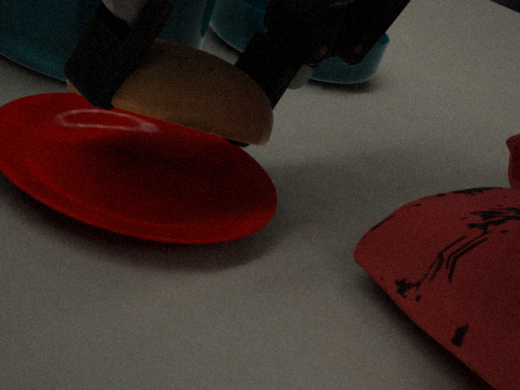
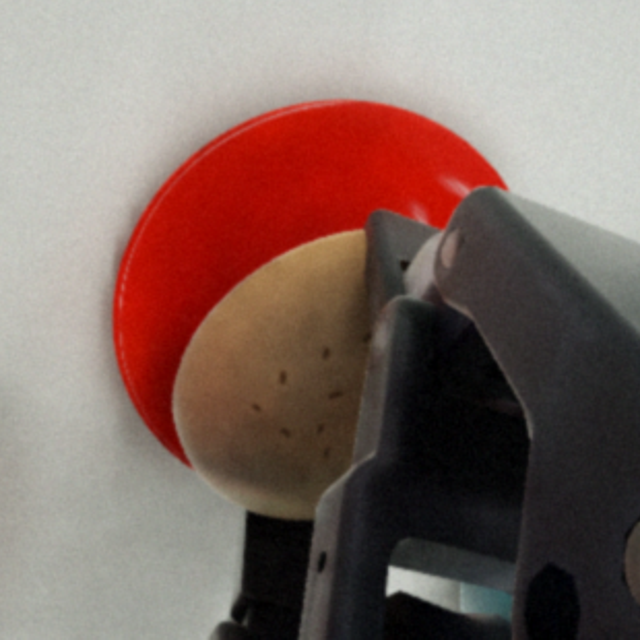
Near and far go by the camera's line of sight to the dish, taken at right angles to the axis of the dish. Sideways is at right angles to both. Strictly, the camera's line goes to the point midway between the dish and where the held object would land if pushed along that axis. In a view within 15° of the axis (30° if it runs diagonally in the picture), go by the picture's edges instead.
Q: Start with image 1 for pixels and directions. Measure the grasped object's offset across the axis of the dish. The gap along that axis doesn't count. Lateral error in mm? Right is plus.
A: 4.0 mm

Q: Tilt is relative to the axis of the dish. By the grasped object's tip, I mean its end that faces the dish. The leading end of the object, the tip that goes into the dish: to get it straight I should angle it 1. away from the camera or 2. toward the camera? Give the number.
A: 1

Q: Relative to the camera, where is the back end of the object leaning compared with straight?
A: Away from the camera

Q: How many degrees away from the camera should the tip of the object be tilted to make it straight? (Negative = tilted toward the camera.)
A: 20°
